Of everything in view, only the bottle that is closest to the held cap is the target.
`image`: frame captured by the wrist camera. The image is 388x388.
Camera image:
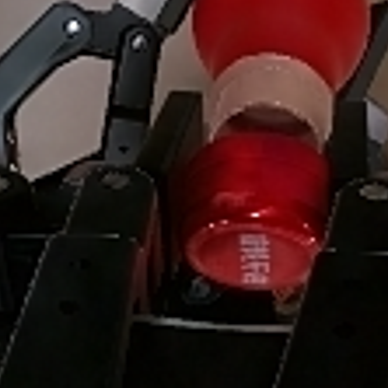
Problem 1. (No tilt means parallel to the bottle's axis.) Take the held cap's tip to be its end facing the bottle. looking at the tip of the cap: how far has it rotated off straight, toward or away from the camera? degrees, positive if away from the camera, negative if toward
-21°

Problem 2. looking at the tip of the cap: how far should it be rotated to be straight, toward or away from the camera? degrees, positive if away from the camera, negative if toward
+21°
